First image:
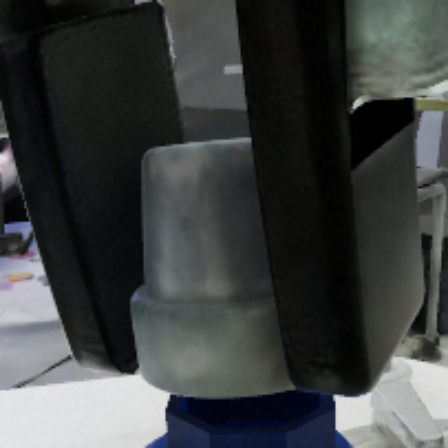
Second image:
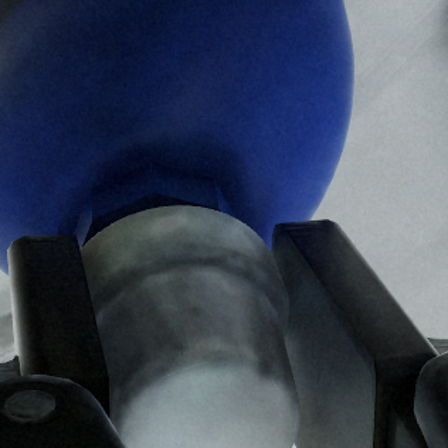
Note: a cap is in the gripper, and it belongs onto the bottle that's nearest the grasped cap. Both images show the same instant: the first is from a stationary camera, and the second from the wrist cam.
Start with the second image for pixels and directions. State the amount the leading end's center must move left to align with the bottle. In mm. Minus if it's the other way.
+0.6

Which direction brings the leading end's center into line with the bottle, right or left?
Left
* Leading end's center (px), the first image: (250, 359)
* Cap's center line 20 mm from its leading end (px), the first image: (232, 175)
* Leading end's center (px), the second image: (168, 294)

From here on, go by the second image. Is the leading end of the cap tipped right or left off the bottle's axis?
Left
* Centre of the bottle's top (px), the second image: (159, 267)

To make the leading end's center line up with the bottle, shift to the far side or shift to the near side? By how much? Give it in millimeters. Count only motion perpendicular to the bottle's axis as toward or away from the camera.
Near side, 1.5 mm
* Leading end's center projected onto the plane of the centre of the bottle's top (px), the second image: (166, 277)
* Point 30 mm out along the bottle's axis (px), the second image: (178, 442)
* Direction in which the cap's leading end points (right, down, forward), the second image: [-0.05, -0.53, 0.85]
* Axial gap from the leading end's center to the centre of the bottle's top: 3.3 mm
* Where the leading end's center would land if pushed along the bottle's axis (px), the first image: (251, 388)
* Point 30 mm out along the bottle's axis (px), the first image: (251, 111)
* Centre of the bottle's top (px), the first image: (251, 394)
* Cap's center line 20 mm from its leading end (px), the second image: (202, 408)

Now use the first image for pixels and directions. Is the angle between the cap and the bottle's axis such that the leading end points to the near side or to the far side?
Near side

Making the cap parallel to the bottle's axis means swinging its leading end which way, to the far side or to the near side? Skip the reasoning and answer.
Far side
